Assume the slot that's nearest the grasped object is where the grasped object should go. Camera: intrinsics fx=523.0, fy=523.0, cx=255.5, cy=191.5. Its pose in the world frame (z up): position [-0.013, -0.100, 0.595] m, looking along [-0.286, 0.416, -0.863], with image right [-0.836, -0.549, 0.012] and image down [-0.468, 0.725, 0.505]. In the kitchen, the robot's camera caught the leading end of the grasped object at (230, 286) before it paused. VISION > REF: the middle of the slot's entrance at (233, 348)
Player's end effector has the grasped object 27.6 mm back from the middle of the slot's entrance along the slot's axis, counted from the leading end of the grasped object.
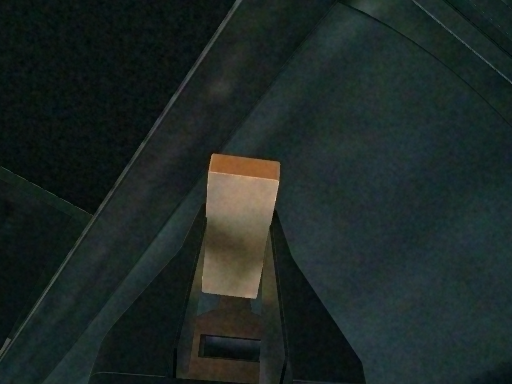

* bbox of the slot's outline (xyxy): [203, 336, 262, 361]
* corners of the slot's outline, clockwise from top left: (205, 336), (262, 341), (262, 361), (203, 355)
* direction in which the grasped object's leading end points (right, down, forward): [-0.10, 0.68, 0.72]
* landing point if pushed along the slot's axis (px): (224, 331)

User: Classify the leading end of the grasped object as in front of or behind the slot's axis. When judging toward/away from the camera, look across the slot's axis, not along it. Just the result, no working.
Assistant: behind

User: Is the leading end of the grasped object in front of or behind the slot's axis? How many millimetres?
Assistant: behind, 9.8 mm

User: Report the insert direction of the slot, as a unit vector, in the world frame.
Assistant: [-0.44, 0.90, 0.00]

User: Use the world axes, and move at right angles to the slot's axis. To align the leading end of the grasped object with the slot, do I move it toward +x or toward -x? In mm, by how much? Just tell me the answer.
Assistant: -x, 4.3 mm

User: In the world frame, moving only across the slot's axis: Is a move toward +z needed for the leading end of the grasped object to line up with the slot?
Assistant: yes

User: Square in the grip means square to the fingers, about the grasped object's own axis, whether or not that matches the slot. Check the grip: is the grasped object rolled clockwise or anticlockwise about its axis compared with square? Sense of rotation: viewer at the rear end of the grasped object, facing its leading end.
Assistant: clockwise

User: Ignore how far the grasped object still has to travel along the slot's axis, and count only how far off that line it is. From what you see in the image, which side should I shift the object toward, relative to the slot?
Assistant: The right

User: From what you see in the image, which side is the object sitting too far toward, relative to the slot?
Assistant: The left

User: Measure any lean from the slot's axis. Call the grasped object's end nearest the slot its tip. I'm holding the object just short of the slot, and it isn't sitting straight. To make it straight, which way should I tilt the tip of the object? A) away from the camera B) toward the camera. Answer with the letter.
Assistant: B

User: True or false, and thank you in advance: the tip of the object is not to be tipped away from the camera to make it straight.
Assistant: True

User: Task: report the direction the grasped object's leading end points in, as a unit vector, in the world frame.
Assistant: [-0.44, 0.85, -0.28]
